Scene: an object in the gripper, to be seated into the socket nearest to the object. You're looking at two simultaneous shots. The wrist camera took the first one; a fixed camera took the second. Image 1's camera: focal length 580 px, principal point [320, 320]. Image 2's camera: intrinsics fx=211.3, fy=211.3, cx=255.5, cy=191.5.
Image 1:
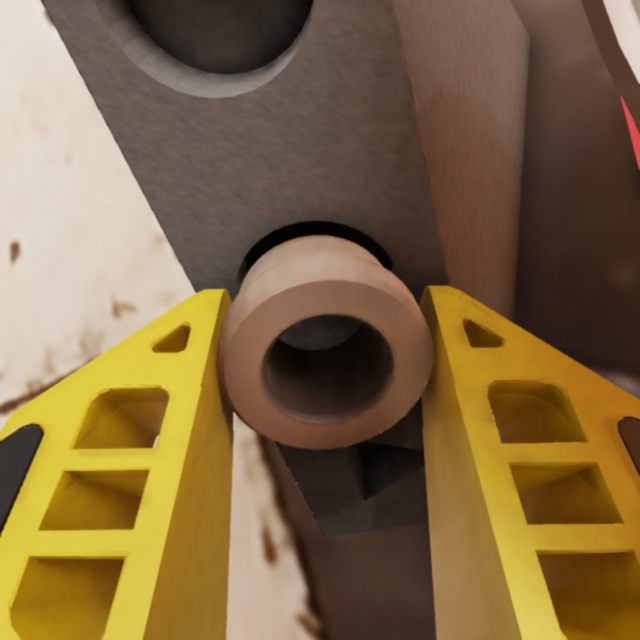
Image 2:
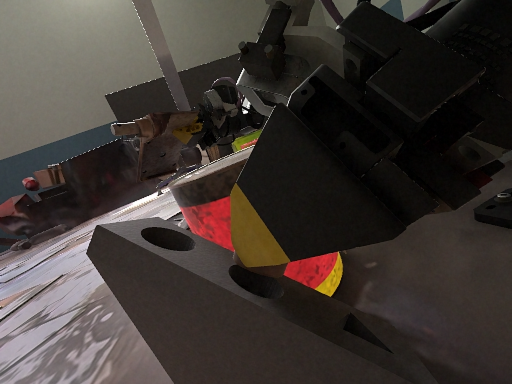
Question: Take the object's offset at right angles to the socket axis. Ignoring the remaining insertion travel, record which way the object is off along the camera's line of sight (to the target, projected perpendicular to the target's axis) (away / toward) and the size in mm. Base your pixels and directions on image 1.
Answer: Toward, 2 mm
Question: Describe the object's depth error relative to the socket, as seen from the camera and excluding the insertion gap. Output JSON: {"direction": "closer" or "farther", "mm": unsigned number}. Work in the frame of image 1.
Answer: {"direction": "closer", "mm": 2}
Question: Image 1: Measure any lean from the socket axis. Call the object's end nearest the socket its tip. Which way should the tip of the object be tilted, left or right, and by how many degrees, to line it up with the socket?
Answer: Right, 6 degrees
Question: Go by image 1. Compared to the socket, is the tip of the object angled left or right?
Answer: Left.
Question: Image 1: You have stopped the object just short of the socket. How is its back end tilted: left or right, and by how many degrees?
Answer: Right, 6°
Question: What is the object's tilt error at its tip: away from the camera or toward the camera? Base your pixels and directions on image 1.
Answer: The tip is off by 8° away from the camera.
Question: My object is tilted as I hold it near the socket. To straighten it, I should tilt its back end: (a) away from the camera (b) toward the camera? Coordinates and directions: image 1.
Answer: a
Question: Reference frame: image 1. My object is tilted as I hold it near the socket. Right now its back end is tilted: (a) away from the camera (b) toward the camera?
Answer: b
